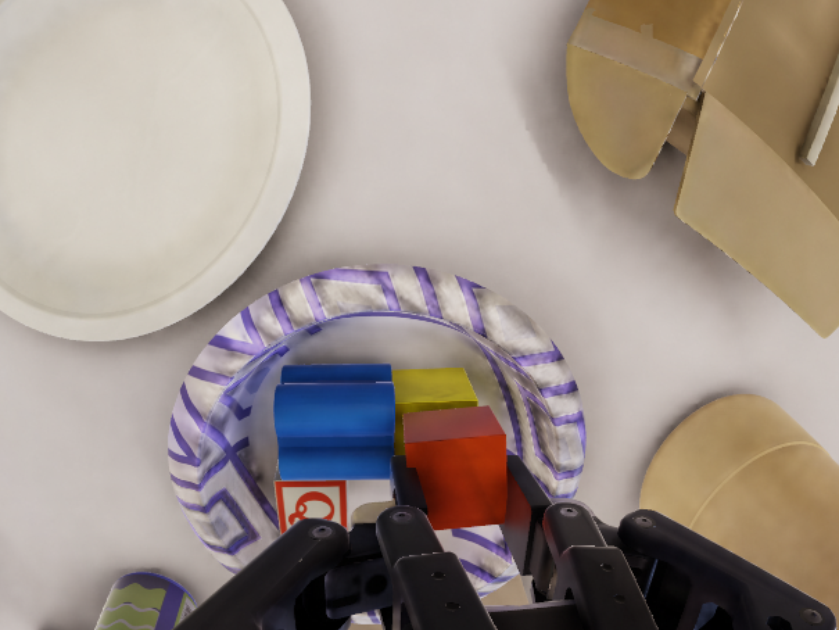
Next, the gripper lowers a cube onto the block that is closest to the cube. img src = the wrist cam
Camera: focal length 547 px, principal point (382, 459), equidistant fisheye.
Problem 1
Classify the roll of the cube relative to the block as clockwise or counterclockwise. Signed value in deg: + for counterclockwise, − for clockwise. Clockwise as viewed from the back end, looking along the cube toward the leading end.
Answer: +4
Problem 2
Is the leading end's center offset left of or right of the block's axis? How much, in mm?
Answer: Right, 3.7 mm
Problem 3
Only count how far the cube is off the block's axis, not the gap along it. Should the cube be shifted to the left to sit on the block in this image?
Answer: Yes
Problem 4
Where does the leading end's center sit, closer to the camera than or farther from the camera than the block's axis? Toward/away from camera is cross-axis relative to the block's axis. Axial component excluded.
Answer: Farther
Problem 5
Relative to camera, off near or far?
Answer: Far
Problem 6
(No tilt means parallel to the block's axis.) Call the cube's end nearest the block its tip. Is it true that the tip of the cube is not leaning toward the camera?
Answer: Yes
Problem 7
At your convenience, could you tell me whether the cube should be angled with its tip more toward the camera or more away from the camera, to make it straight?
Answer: Toward
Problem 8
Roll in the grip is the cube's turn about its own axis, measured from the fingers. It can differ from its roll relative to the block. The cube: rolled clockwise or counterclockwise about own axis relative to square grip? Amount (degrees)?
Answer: Counterclockwise, 7°
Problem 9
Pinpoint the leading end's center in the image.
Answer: (449, 449)
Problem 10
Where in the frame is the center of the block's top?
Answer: (435, 439)
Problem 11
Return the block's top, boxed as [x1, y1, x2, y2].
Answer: [392, 400, 479, 476]
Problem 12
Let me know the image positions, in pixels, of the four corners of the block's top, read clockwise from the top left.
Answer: (392, 403), (479, 400), (474, 472), (394, 476)
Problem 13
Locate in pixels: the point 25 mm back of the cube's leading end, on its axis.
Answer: (457, 480)
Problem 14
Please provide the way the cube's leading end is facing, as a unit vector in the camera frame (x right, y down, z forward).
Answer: [0.02, -0.38, 0.93]
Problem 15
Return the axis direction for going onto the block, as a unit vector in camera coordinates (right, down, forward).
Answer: [-0.04, -0.53, 0.85]
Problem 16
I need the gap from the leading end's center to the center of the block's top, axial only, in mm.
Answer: 6.2 mm
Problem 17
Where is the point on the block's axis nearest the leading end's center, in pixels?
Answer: (437, 448)
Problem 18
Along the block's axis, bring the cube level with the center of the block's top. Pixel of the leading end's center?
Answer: (446, 440)
